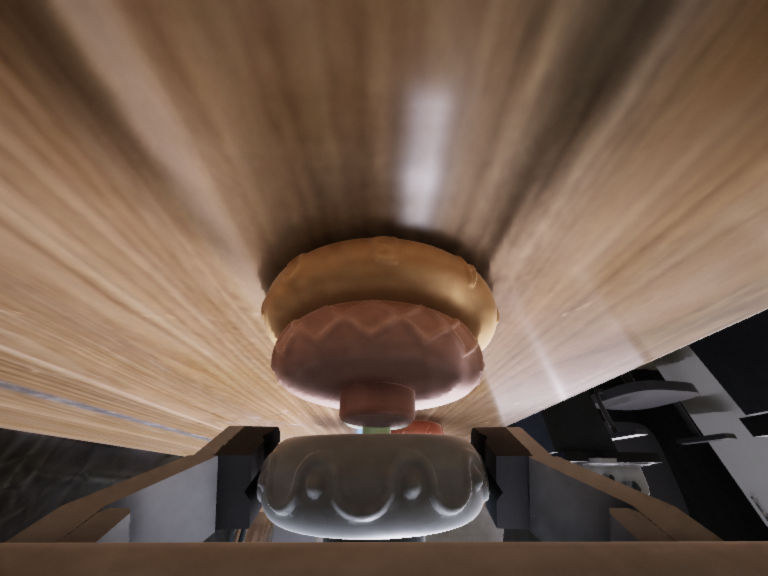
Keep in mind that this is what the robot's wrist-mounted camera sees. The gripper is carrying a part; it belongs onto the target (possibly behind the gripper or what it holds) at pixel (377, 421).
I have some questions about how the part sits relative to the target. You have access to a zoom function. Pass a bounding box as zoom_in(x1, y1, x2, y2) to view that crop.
zoom_in(210, 326, 460, 576)
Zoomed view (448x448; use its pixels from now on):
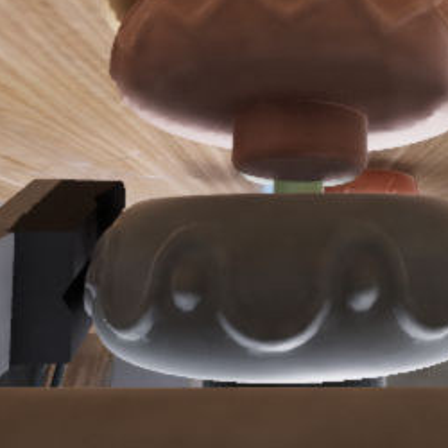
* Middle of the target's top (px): (299, 171)
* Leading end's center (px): (296, 200)
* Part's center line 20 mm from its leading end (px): (294, 359)
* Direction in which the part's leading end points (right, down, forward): [-0.01, -0.83, 0.55]
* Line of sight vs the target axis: 80 degrees
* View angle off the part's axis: 88 degrees
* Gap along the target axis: 5 mm
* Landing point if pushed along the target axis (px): (297, 165)
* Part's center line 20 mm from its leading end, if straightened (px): (291, 362)
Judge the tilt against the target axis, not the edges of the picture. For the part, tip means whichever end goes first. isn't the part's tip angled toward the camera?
yes
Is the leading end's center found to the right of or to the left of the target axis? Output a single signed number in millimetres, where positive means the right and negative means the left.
0
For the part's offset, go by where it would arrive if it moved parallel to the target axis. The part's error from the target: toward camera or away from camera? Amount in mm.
Toward camera, 5 mm.
